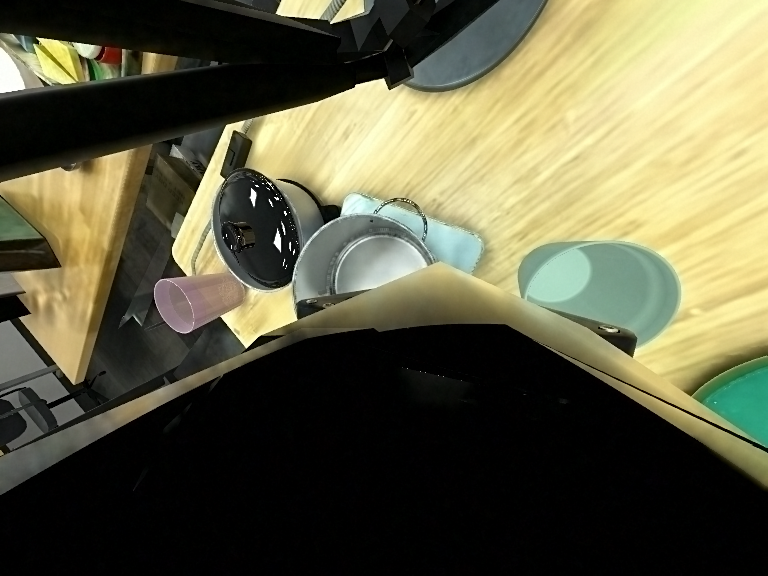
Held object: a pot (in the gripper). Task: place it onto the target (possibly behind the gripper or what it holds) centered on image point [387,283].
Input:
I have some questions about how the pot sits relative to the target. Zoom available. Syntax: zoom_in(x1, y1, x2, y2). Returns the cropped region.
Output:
zoom_in(270, 140, 550, 420)
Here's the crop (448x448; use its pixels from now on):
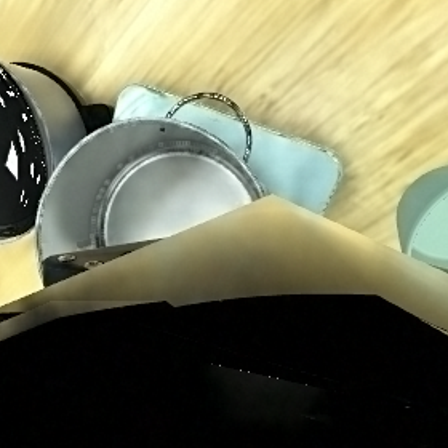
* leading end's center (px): (178, 234)
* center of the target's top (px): (188, 228)
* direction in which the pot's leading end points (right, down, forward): [0.25, -0.13, 0.96]
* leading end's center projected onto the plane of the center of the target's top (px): (189, 226)
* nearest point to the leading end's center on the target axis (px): (177, 237)

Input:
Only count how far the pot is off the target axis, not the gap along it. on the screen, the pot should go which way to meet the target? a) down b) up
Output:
a

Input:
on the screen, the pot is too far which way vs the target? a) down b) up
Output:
b

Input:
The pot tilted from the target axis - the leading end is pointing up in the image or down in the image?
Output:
down

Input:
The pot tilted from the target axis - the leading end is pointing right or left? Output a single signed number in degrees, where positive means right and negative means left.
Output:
-5

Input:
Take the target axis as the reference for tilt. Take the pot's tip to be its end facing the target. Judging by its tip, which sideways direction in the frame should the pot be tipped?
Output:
Right
